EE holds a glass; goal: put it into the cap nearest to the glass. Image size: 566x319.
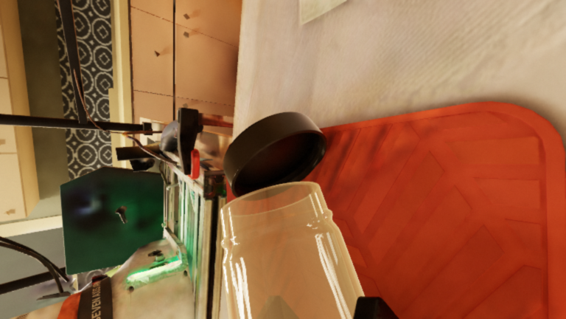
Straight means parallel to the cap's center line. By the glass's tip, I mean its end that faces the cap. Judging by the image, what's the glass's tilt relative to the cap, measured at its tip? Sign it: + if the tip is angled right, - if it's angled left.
14.0°
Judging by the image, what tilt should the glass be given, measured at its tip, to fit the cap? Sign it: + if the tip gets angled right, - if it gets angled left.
-14.0°
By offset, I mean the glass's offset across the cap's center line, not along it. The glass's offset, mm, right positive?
-11.4 mm
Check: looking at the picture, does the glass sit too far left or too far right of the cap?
Too far left
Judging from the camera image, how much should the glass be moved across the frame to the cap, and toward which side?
11.4 mm toward the right
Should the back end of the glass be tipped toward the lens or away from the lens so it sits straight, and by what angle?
Toward the lens, 5.3°
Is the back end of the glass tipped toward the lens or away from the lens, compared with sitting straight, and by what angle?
Away from the lens, 5.3°
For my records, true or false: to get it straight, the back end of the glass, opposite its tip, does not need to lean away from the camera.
True
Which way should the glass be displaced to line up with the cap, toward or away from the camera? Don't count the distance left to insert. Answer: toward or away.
toward
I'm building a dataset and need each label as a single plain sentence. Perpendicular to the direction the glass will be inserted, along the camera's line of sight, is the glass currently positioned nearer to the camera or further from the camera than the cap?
It is positioned further from the camera.
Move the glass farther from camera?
No
